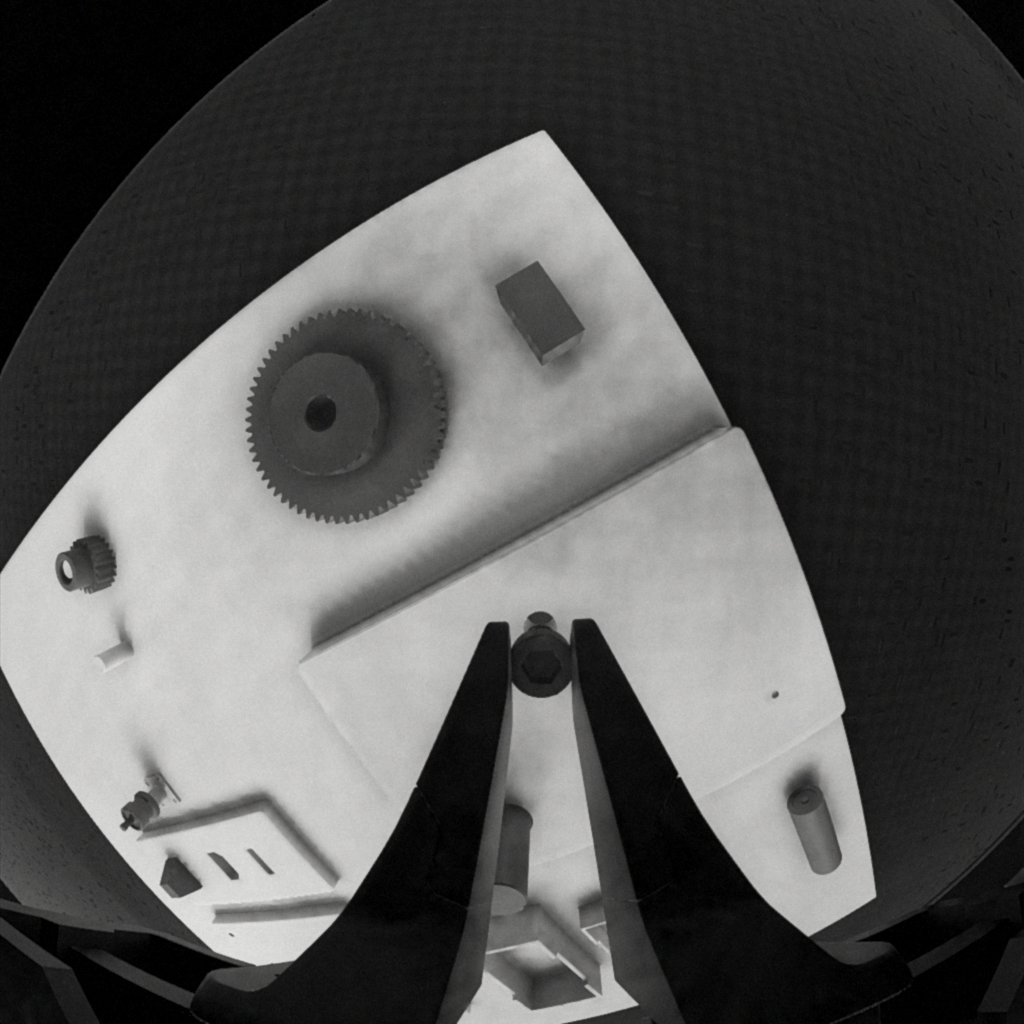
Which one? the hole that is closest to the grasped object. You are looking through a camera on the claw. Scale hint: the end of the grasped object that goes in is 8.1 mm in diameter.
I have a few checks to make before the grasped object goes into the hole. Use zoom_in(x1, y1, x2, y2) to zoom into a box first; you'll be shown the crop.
zoom_in(440, 550, 620, 730)
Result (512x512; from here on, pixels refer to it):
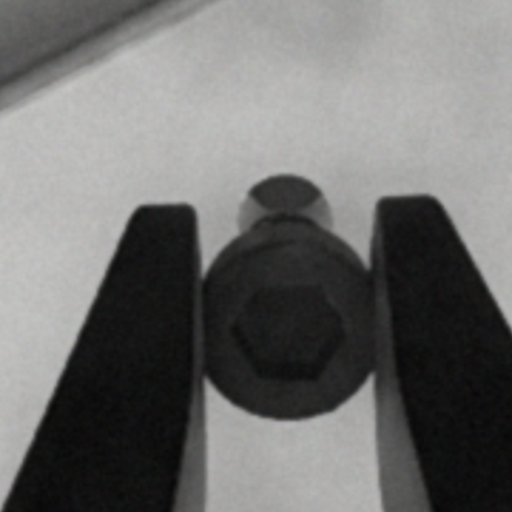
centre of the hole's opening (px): (284, 218)
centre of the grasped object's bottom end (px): (285, 258)
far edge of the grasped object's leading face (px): (284, 305)
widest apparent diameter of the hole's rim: 92 px
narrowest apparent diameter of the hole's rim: 85 px
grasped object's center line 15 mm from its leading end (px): (286, 292)
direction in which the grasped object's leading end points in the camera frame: [0.05, 0.08, 1.00]
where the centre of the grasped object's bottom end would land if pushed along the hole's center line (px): (285, 197)

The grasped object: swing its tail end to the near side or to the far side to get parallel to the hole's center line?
far side

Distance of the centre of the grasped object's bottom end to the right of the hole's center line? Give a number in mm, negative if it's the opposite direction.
0.1

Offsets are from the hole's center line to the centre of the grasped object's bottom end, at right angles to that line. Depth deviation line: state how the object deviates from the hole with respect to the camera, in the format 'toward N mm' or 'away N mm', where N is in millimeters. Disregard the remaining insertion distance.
toward 2.2 mm

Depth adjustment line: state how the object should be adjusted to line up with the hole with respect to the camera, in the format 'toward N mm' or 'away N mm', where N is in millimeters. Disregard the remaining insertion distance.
away 2.2 mm
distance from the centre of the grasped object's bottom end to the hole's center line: 2.2 mm
